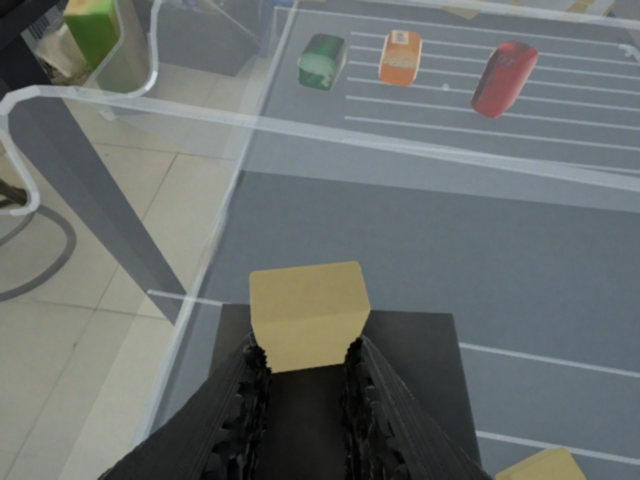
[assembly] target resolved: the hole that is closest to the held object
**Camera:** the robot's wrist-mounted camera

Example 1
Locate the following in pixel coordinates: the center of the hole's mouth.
(307, 345)
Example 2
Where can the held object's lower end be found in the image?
(305, 347)
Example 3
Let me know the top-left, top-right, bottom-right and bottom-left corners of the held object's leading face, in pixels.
(262, 331), (341, 321), (349, 363), (264, 375)
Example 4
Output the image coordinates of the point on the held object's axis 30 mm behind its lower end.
(308, 295)
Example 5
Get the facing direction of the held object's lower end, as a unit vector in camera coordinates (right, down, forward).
[-0.05, 0.57, 0.82]
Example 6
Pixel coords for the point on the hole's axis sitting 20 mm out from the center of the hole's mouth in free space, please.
(308, 317)
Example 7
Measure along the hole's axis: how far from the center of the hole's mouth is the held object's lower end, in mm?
4.6 mm
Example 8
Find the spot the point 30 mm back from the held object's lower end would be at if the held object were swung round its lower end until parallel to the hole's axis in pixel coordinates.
(305, 297)
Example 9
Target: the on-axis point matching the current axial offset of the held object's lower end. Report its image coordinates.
(308, 339)
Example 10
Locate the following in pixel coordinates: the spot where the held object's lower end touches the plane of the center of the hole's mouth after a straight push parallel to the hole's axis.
(305, 352)
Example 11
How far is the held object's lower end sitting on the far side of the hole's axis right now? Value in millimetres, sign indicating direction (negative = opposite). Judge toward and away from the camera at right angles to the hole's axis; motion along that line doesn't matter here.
-2.0
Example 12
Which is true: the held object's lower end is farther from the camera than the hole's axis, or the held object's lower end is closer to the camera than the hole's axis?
Closer
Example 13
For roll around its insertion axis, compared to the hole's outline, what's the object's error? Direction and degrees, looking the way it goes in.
Counterclockwise 10°
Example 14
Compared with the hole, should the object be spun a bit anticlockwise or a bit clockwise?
clockwise
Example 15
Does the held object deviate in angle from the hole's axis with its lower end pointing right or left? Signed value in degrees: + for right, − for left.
-1
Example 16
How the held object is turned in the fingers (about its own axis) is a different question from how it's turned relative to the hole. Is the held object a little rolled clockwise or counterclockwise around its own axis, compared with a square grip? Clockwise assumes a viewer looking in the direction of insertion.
Counterclockwise
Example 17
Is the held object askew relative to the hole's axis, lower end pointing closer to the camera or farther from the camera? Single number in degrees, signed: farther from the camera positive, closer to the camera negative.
-1
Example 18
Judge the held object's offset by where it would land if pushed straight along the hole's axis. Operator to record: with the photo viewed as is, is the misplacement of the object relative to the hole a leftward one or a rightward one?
Leftward
